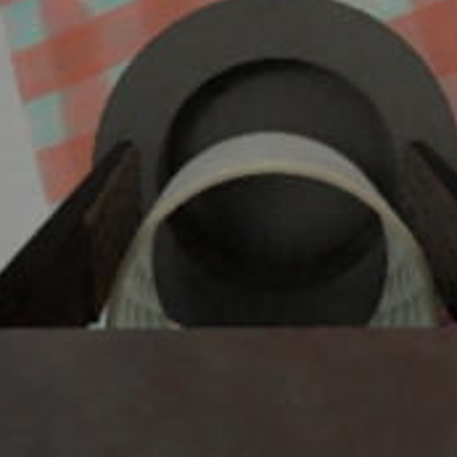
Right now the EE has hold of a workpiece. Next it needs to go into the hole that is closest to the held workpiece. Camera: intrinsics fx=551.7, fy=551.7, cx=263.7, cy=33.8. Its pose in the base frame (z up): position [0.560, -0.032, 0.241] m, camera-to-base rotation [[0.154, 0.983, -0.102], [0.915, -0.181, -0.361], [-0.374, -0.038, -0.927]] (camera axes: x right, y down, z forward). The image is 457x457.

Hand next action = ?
Tilt the workpiece's rear end 6 degrees further from the camera, pivoting on its leading end. Move the workpiece 4.0 mm to the right and 20.5 mm nearer to the camera. Then slide it straight in.

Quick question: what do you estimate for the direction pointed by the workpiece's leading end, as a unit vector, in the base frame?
[-0.09, -0.37, -0.92]

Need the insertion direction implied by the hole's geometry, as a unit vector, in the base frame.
[-0.19, -0.35, -0.92]

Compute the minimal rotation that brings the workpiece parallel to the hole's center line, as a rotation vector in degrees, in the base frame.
[1, 5, -2]

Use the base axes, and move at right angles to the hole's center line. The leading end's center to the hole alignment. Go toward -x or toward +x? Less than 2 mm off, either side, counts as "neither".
-x

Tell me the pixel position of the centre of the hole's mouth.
[277, 177]

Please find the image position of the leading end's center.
[270, 259]

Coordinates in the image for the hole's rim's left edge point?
[156, 184]

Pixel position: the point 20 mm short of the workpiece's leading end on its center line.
[271, 286]

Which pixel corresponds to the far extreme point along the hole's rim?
[284, 293]

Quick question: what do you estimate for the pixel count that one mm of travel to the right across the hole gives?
2.9

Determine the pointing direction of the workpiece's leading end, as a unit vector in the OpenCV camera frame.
[-0.01, 0.02, 1.00]

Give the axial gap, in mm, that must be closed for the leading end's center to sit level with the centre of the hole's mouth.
Hard to tell at this size: about 7 to 27 mm. A closer look would settle it.

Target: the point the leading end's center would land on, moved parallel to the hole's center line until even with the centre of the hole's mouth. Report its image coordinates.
[269, 235]

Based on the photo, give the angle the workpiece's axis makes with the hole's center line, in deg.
6
